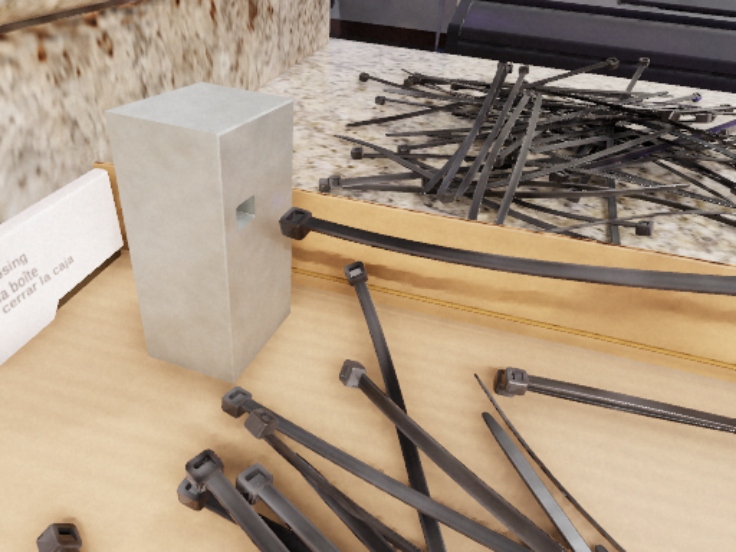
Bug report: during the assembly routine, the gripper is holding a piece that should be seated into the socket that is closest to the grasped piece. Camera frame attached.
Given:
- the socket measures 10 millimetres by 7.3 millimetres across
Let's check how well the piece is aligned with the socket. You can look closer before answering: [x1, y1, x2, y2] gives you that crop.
[230, 130, 470, 370]
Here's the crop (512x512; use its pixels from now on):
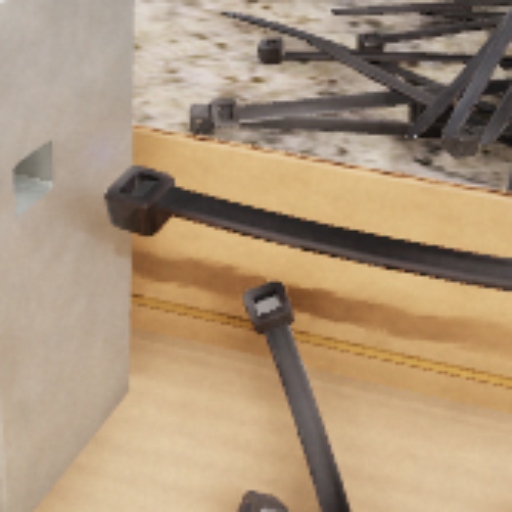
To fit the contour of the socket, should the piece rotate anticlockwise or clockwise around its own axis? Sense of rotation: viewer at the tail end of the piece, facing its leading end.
clockwise
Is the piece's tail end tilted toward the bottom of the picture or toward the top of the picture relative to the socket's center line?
up
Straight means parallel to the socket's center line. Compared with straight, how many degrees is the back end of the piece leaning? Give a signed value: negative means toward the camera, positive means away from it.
-4°
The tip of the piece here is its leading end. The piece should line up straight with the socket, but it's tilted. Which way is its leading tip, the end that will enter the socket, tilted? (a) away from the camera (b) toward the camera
a
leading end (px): (114, 195)
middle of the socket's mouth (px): (34, 177)
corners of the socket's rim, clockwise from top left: (12, 166), (52, 138), (53, 188), (15, 219)
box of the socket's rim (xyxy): [12, 138, 53, 219]
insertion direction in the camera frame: [-0.95, -0.24, 0.22]
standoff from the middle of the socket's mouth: 11 mm
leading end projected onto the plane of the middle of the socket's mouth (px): (35, 176)
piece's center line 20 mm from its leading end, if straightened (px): (262, 230)
